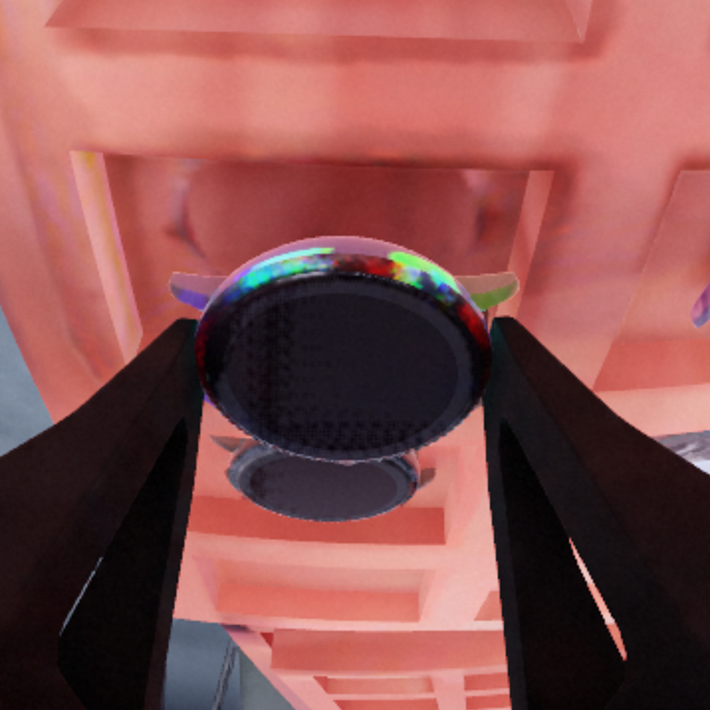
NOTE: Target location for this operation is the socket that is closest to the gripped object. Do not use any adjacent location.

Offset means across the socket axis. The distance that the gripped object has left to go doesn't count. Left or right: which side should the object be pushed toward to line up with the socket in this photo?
left
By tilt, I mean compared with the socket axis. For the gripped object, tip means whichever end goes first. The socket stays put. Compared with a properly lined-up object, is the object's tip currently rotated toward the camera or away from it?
The tip is rotated 10° away from the camera.
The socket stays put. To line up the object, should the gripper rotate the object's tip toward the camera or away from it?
Rotate the tip 10° toward the camera.
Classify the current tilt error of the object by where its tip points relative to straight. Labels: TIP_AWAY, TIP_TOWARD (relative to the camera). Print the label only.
TIP_AWAY
